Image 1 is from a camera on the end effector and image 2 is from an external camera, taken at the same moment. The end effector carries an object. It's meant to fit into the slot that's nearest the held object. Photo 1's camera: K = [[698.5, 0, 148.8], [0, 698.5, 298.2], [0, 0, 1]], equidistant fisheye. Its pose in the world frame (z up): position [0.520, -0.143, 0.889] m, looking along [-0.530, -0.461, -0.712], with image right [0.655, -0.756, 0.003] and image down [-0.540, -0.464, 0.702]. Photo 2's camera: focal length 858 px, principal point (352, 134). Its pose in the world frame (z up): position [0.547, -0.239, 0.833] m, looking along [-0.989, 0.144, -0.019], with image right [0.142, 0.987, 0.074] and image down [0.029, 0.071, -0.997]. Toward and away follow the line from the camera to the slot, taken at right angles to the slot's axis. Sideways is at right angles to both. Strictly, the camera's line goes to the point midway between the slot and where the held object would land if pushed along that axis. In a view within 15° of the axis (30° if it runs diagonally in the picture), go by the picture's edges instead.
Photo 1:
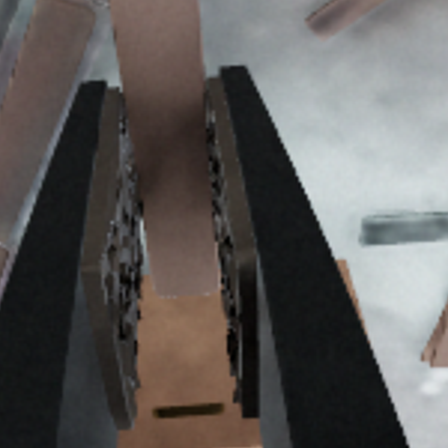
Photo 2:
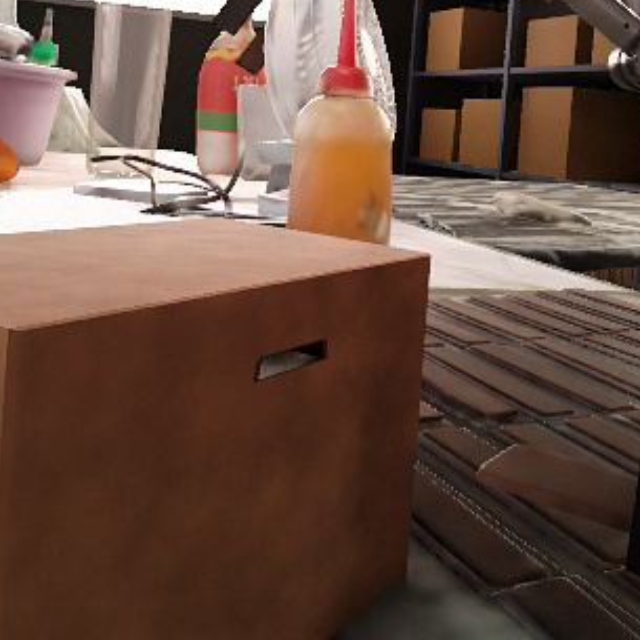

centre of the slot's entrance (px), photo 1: (188, 410)
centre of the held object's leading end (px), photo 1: (187, 296)
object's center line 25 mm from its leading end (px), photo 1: (175, 185)
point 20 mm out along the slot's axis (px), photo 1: (180, 349)
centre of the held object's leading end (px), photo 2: (494, 457)
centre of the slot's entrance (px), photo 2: (293, 358)
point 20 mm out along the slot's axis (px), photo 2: (425, 395)
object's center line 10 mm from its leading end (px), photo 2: (581, 485)
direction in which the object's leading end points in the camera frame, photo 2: [-0.82, -0.08, 0.56]
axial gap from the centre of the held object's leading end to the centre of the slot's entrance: 30 mm
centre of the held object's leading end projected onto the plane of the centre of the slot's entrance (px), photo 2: (280, 391)
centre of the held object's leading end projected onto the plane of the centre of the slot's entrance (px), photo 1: (198, 395)

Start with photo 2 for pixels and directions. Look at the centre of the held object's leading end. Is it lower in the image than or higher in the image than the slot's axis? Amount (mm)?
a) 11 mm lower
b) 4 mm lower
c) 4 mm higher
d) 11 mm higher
b

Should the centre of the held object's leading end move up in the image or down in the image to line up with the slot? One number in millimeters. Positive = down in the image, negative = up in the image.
-4
